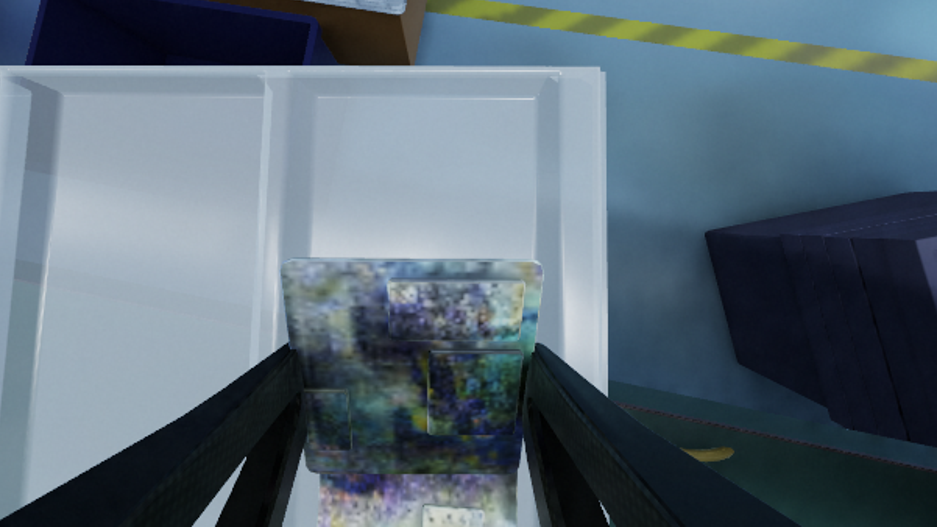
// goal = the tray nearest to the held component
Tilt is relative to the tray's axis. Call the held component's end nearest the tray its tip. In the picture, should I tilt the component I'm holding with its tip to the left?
No
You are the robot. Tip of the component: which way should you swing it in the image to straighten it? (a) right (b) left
a
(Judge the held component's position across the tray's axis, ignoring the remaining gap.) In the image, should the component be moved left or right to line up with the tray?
Left
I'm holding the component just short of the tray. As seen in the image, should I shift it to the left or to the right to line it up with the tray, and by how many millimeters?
To the left, 0.9 mm
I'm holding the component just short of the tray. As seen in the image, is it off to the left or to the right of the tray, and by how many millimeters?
To the right, 0.9 mm
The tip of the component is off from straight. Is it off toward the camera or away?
toward
